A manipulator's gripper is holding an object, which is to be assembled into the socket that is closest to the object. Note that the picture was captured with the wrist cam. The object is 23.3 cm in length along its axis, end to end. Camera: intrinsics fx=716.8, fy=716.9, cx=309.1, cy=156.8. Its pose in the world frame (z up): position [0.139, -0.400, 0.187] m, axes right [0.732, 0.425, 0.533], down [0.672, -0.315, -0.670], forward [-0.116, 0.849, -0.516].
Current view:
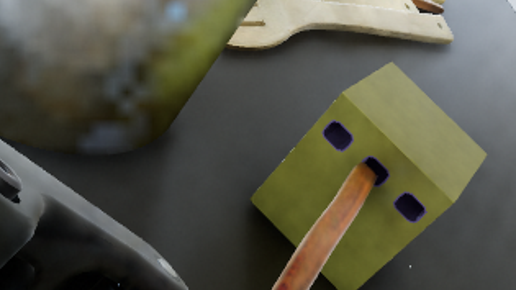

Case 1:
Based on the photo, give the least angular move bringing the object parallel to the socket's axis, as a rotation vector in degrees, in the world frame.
[2, 0, -7]
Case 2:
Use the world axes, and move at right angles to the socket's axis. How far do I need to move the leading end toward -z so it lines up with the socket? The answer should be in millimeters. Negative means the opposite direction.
-2.4
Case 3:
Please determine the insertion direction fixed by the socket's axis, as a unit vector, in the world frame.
[0.00, 1.00, 0.00]
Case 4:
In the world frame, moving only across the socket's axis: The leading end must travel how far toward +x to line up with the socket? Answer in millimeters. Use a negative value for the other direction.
+2.1
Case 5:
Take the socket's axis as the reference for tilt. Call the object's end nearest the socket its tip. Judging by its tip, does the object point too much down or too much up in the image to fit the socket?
up
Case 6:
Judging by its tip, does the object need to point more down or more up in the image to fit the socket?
down
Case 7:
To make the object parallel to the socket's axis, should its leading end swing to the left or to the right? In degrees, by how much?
right, 7°
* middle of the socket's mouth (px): (373, 171)
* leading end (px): (365, 172)
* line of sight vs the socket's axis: 29°
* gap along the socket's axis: 0.9 mm
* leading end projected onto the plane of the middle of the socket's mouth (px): (366, 171)
